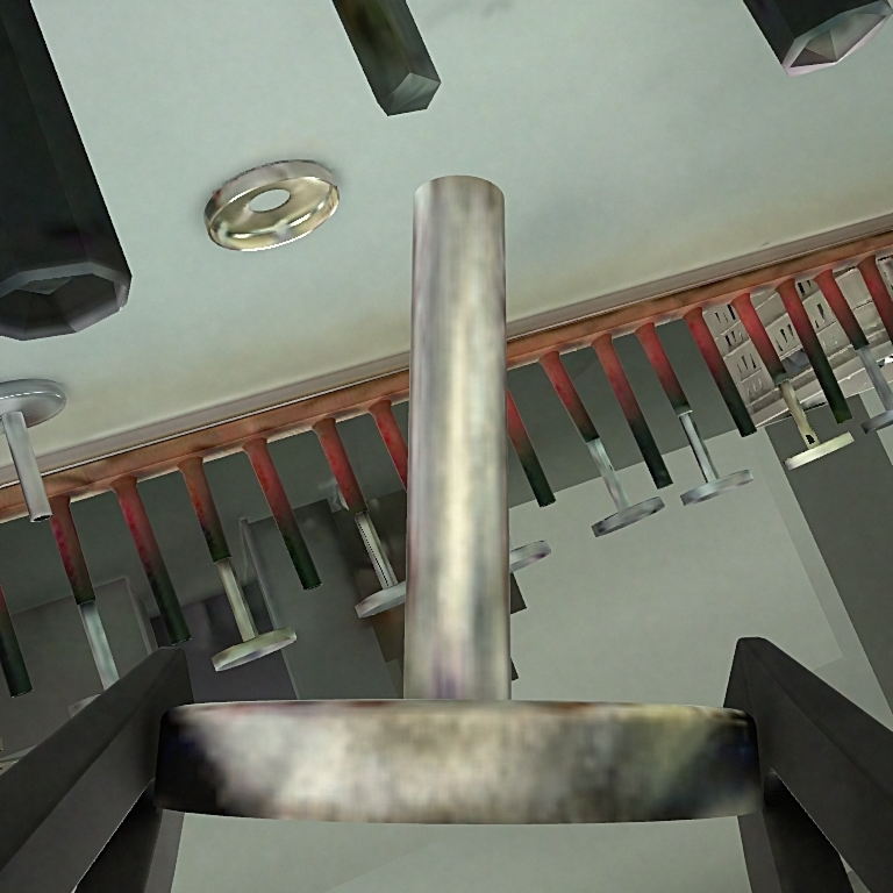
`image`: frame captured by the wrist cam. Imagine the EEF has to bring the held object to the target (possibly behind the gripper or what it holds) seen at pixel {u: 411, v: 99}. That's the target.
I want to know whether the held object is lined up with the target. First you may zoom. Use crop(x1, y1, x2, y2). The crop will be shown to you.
crop(200, 10, 650, 460)
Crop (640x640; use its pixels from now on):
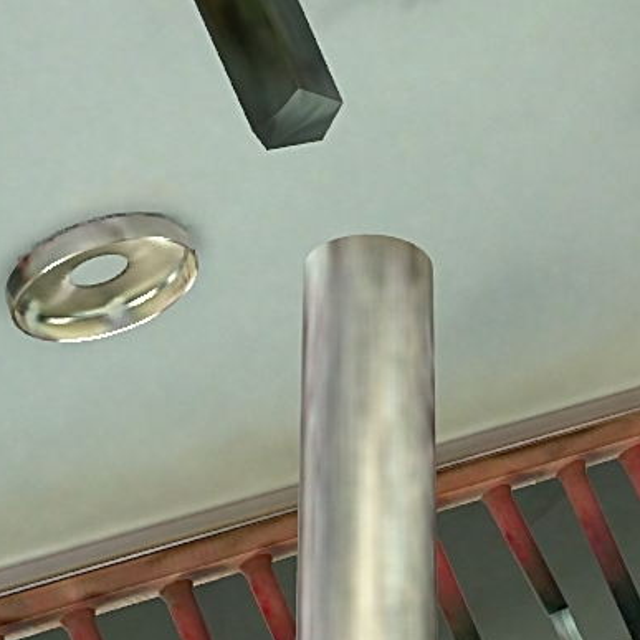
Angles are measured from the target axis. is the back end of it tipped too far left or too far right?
left
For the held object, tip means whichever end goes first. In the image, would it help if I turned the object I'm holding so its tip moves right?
No
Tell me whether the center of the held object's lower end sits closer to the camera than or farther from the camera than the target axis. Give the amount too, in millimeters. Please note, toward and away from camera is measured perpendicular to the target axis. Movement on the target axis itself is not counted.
6.6 mm farther
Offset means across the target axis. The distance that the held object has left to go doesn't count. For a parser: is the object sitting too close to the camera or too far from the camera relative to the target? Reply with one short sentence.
It is too far from the camera.
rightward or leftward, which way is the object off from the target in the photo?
rightward
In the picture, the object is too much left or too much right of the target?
Too much right
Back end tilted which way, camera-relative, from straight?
Toward the camera.
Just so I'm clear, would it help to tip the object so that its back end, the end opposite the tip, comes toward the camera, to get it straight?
No
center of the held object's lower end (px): (368, 271)
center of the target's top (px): (301, 126)
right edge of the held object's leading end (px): (432, 263)
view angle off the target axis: 61 degrees
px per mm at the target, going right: 10.9
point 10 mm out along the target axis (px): (339, 220)
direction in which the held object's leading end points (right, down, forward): [0.01, -0.95, 0.30]
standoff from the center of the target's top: 12.7 mm
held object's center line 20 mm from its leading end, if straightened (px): (444, 460)
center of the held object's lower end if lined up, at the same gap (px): (350, 247)
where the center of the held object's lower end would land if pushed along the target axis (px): (321, 156)
